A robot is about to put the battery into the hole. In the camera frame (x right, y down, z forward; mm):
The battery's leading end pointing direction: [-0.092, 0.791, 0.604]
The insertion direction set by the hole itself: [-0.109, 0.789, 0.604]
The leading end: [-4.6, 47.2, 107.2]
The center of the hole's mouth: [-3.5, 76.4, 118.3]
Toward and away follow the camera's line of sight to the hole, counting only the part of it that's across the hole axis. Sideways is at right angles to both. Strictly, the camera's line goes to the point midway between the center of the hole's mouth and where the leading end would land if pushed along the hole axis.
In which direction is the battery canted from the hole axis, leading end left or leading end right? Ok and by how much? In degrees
Right, 1.0°
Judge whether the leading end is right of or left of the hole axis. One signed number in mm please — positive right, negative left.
-5.7
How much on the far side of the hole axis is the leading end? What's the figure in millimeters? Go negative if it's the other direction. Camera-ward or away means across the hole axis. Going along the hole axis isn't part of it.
8.1
